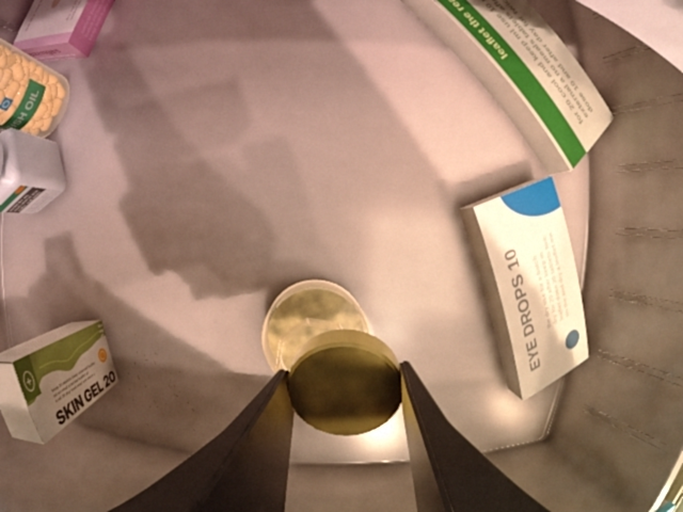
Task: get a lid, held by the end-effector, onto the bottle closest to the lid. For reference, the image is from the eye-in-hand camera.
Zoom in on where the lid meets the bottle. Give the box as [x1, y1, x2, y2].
[210, 250, 460, 500]
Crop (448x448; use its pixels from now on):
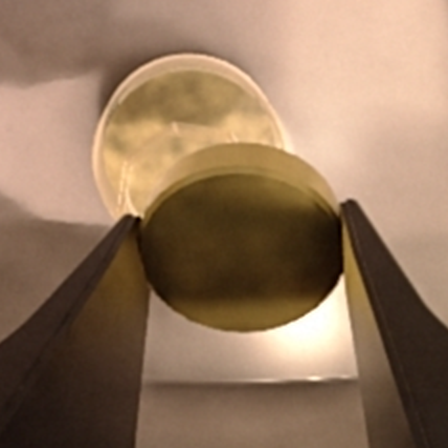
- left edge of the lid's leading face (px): (146, 233)
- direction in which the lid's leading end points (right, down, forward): [0.05, -0.21, 0.98]
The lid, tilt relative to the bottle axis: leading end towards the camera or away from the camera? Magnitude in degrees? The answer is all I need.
7° towards
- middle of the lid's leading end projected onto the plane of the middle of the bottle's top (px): (237, 205)
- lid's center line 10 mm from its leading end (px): (240, 260)
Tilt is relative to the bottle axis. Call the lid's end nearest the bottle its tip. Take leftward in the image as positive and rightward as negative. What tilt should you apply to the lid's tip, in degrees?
8°
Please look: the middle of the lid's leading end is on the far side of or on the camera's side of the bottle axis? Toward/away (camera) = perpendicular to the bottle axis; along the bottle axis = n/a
far side
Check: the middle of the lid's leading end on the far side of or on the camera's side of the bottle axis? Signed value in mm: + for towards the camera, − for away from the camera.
-2
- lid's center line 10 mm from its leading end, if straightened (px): (248, 254)
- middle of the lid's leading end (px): (243, 229)
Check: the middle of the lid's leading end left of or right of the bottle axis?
right
